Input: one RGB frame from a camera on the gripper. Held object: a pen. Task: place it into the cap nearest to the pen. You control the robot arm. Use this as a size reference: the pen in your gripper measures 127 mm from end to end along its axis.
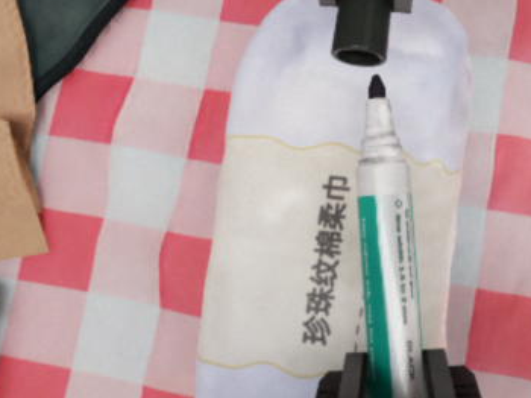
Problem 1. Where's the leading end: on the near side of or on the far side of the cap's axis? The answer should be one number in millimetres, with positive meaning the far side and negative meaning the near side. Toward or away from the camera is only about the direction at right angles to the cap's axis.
3

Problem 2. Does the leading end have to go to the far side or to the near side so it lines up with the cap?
near side
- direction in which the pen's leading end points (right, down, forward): [-0.07, -1.00, 0.06]
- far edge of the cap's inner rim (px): (358, 64)
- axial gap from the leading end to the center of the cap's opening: 4 mm
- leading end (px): (375, 74)
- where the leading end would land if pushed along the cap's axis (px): (377, 63)
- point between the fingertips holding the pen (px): (397, 393)
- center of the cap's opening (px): (358, 57)
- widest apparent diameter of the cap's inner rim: 44 px
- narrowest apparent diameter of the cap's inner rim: 14 px

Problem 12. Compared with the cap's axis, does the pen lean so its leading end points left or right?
left

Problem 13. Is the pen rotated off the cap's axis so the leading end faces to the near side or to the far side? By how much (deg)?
3.1° to the near side

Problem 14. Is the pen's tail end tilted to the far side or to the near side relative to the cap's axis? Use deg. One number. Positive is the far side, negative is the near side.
3.1
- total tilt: 11.4°
